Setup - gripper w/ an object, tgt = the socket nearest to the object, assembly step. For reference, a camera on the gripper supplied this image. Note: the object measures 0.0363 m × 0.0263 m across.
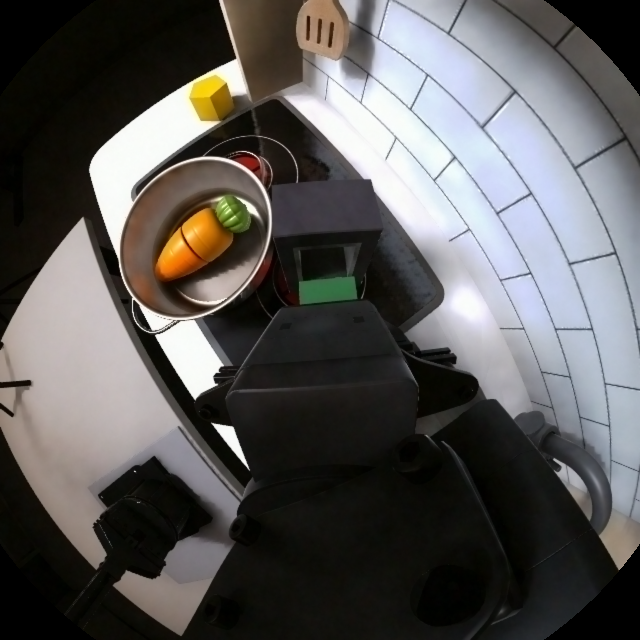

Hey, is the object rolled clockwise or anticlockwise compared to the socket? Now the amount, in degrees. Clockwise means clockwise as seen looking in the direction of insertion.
5 degrees anticlockwise
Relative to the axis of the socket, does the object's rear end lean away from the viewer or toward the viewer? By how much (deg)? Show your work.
Leading end at [329, 296]
10 mm back along its center line: [330, 313]
If it were straight, that would be at [331, 314]
The difference has a component of 0.8 px toward the viewer
At about 0.49 px/mm, that's 0.8 / 0.49 = 1.6 mm
Its rear end leans asin(1.6 / 10) = 9° that way, so its leading end points away from the viewer
Answer: 9 degrees toward
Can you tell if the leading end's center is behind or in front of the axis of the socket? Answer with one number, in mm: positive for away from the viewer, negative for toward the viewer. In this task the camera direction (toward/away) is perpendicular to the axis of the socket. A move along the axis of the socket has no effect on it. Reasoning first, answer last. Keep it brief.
Leading end at [329, 296], socket at [326, 265]
Gap along the axis ≈ 16.2 mm
Pushed straight in, it lands at [325, 268]
Its miss has a component of 3.4 px away from the viewer
Scale that way ≈ 0.77 px/mm
Offset = 3.4 / 0.77 = 4.4 mm
Answer: 4.4
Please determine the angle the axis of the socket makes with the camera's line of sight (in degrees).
65
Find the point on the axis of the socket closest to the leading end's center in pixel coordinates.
[329, 293]
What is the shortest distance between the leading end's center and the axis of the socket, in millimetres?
4.5
